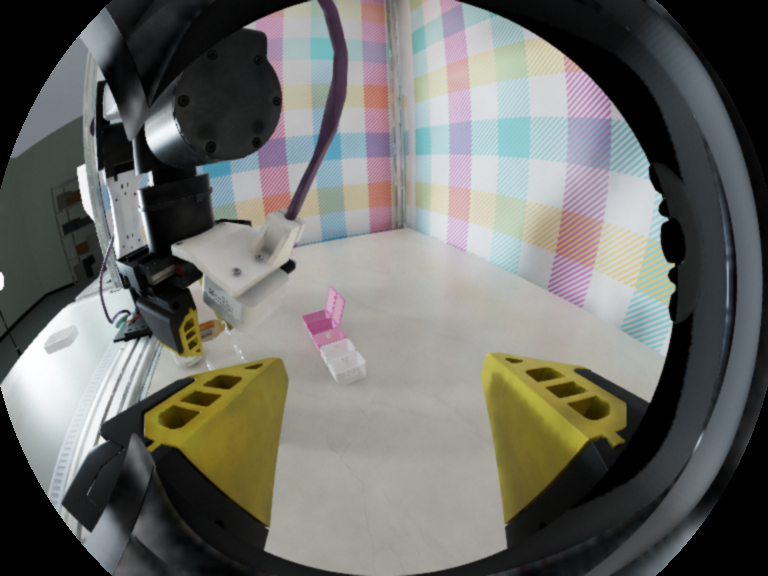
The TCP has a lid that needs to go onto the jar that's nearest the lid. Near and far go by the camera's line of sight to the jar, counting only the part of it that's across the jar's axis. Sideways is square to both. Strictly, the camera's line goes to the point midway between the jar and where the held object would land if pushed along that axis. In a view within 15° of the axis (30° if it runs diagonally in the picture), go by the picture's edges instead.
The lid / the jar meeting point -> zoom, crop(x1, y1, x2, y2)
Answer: crop(170, 290, 270, 390)
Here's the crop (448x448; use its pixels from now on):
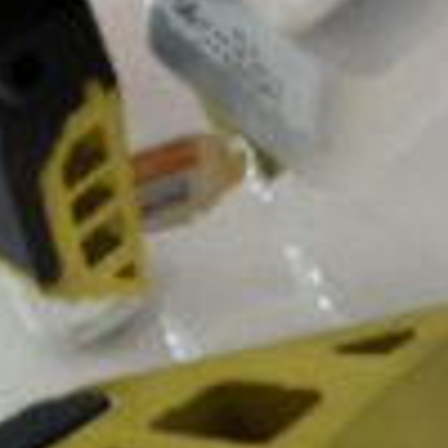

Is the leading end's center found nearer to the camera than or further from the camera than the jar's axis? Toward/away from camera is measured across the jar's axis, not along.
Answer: Further

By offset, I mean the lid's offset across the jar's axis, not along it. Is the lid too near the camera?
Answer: No

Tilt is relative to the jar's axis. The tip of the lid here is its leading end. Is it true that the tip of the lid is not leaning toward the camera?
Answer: Yes

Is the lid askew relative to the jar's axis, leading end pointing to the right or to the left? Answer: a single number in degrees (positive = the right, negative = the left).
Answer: -1

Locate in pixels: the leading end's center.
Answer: (191, 237)

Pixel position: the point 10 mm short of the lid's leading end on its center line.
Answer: (176, 198)

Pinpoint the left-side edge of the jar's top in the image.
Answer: (162, 318)

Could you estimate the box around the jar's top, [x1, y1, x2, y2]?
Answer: [161, 236, 308, 340]

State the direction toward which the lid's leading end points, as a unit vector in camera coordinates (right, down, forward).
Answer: [-0.01, 0.89, 0.46]

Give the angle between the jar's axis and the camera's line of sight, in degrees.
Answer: 57

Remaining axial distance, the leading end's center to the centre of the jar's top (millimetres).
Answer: 3.7 mm

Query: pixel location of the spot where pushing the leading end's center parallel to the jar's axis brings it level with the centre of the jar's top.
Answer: (197, 251)

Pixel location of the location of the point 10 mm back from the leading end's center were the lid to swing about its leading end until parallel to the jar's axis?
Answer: (175, 197)
